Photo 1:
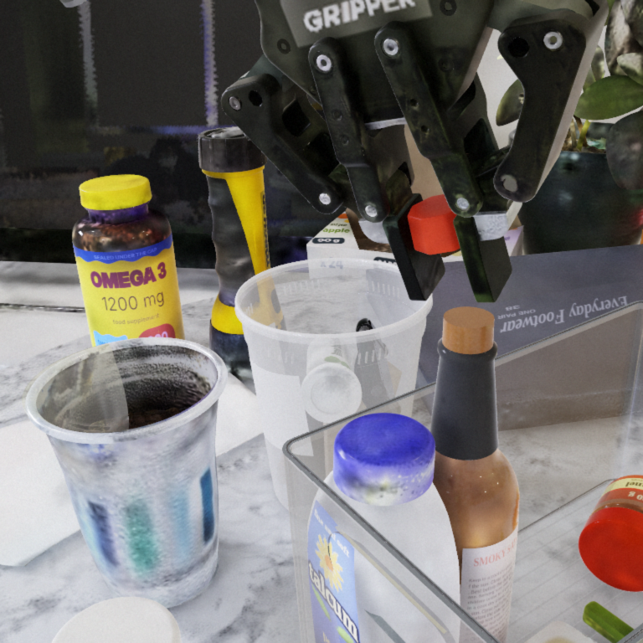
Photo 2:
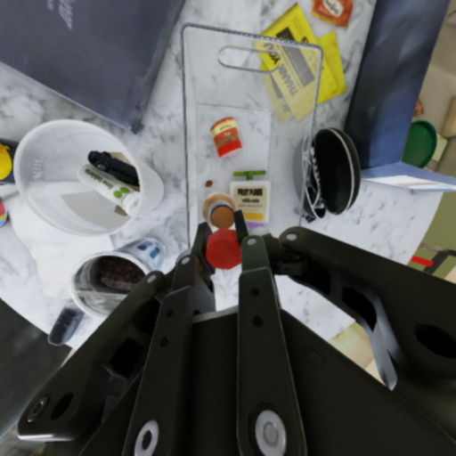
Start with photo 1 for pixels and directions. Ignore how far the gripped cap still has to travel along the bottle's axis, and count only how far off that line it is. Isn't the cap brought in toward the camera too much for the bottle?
Yes
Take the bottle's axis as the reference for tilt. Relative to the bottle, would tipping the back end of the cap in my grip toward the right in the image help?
Yes
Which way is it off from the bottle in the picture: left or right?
Left
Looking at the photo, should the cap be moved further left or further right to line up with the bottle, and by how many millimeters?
Further right, 9.9 mm
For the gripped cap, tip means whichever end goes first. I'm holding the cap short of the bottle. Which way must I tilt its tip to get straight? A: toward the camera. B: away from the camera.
A
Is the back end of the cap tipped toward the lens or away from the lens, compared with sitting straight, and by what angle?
Toward the lens, 4°
